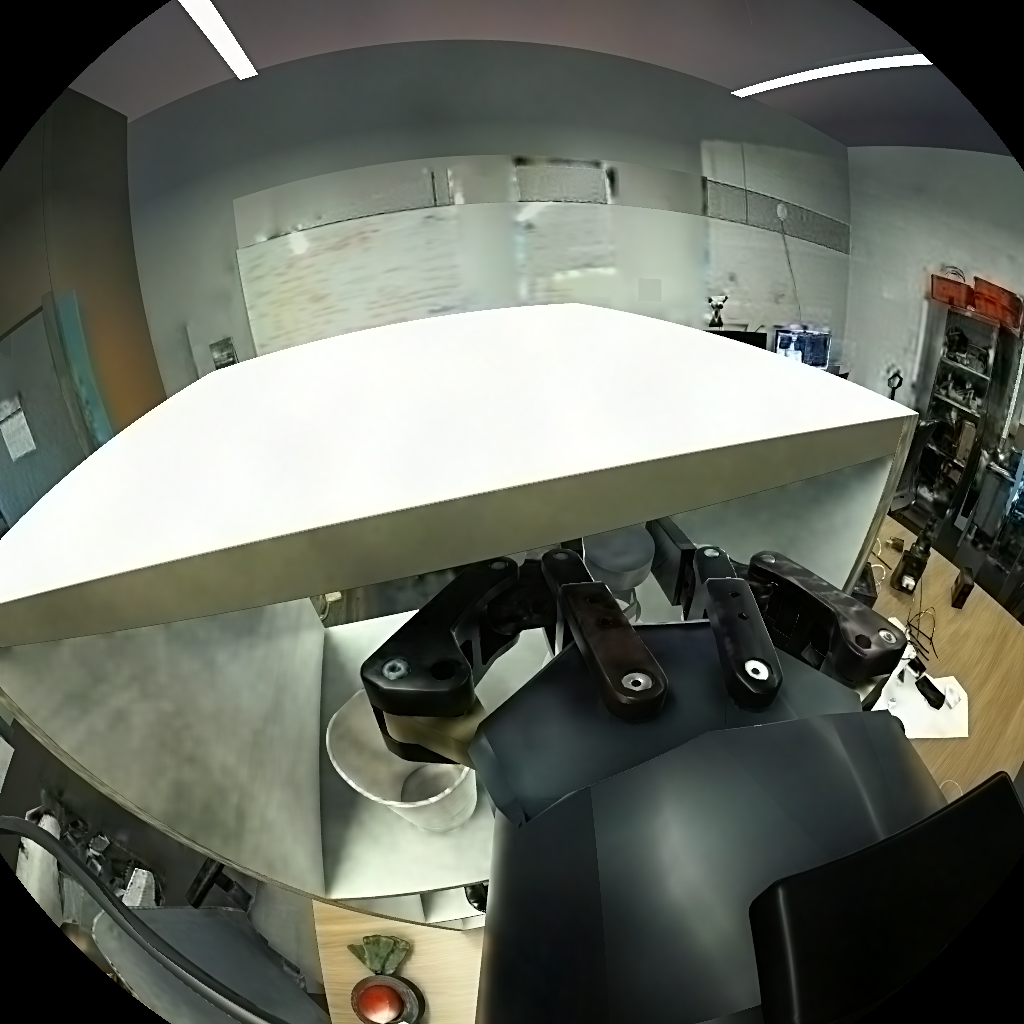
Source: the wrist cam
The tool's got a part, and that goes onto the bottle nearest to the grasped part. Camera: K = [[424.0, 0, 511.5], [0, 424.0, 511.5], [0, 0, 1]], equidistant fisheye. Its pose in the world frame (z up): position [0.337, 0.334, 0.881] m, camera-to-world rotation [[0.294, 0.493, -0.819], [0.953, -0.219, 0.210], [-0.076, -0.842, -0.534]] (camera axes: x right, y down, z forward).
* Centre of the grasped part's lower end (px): [615, 562]
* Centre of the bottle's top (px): [612, 595]
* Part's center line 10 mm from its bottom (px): [618, 544]
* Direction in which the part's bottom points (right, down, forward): [0.07, 0.73, 0.68]
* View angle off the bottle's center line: 46°
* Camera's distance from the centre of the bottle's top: 18.5 cm
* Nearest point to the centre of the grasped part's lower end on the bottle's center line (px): [616, 555]
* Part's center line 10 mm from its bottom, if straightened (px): [617, 541]
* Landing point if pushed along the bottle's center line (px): [611, 603]
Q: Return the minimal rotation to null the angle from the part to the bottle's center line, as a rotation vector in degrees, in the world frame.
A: [-3, -10, 0]
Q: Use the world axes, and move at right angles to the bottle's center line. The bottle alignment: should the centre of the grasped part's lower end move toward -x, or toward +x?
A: -x
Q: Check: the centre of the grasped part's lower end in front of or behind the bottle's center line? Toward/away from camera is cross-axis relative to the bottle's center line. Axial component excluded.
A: In front
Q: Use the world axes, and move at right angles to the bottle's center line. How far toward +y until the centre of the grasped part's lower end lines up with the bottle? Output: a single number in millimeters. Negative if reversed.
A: 2.2
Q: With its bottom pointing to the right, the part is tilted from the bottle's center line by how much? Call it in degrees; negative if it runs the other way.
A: -3
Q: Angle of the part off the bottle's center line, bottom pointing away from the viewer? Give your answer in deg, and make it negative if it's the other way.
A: 10
